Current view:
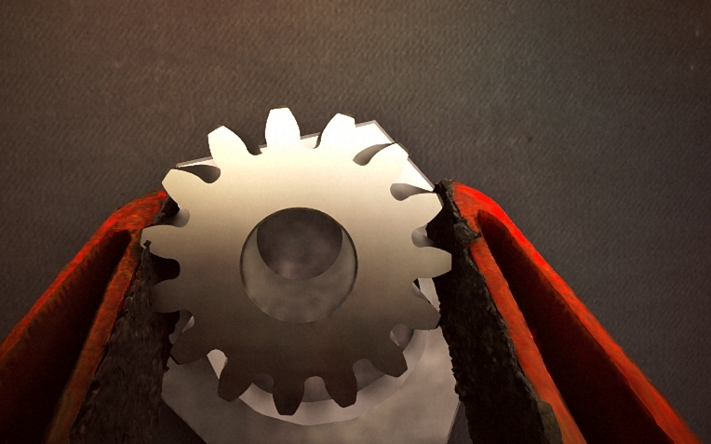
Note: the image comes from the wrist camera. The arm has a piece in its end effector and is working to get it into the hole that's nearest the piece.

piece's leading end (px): [299, 237]
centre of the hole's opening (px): [316, 310]
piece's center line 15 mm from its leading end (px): [299, 252]
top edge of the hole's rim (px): [315, 192]
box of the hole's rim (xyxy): [197, 193, 432, 424]
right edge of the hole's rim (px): [432, 308]
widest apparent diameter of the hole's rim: 235 px
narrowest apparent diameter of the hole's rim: 229 px
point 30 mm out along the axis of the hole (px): [319, 359]
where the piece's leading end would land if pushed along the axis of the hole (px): [300, 235]
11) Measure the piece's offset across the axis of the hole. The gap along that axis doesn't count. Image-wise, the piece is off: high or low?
High
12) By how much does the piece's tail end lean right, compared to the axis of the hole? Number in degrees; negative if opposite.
1
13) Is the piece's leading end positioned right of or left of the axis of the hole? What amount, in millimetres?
2.9 mm left
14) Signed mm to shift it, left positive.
-2.9 mm
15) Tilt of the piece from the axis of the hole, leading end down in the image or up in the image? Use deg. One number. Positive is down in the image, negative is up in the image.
-3
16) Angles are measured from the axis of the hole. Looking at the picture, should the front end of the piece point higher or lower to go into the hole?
lower
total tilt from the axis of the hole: 3 deg
